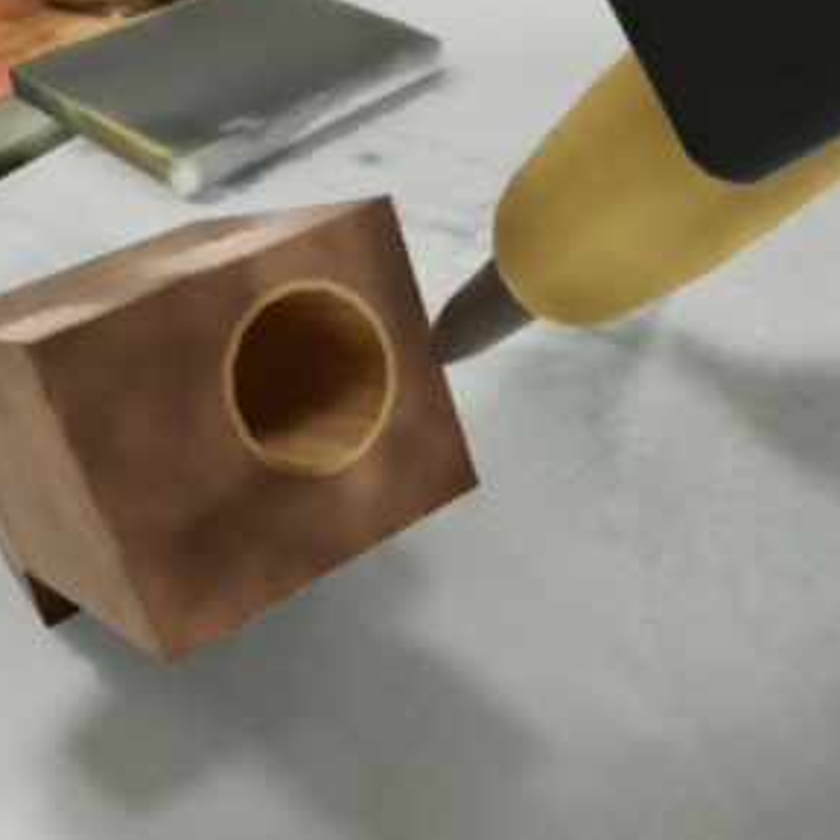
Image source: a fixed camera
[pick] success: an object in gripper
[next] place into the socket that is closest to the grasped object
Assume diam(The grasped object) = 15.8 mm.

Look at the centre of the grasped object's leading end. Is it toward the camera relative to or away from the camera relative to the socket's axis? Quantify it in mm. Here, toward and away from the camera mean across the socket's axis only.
7.9 mm away

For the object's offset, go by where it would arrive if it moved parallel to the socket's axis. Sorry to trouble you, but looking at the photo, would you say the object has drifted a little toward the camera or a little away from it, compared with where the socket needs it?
away

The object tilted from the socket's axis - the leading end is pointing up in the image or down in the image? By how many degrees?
25° down

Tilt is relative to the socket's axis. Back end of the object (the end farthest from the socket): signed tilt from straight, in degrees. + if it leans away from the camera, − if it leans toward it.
-4°

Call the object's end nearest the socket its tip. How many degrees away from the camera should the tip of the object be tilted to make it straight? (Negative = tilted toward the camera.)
-4°
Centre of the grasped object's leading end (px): [439, 348]
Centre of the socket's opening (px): [313, 378]
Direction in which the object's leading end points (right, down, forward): [-0.51, 0.27, 0.82]
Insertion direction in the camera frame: [-0.58, -0.16, 0.80]
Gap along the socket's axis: 9.6 mm
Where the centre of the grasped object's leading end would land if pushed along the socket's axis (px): [385, 344]
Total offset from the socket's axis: 8.8 mm
